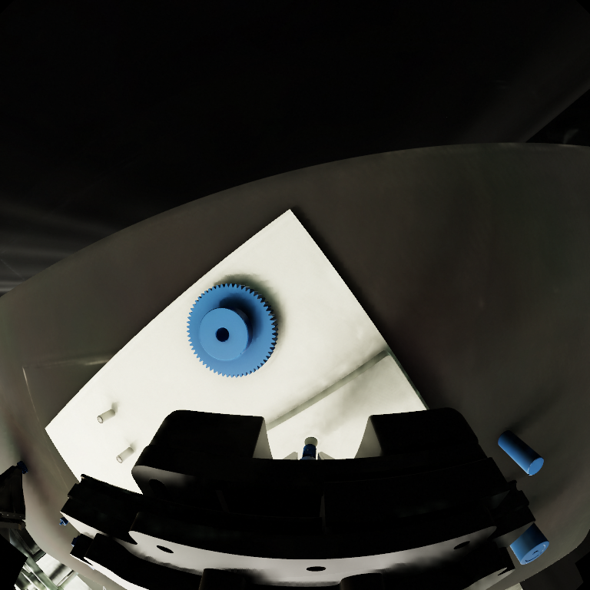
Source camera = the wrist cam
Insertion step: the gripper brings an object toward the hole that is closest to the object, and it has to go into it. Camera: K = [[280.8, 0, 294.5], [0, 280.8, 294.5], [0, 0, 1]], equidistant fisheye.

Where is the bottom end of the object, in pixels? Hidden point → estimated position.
[309, 449]
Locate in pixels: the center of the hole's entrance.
[311, 442]
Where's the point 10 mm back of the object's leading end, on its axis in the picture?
[309, 456]
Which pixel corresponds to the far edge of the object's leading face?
[309, 454]
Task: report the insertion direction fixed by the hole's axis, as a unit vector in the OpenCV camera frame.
[0.12, -0.02, 0.99]
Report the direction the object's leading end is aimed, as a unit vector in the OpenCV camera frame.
[0.10, 0.05, 0.99]
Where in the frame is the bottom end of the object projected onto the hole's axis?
[309, 451]
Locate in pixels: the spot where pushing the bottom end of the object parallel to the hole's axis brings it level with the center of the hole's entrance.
[311, 439]
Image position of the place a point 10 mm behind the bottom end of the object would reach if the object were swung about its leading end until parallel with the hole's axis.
[308, 457]
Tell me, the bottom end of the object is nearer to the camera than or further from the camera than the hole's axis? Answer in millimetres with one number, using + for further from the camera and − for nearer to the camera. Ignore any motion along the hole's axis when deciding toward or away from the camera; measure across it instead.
-2
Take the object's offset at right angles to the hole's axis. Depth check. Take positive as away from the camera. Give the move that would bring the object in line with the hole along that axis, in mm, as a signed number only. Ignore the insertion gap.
+2
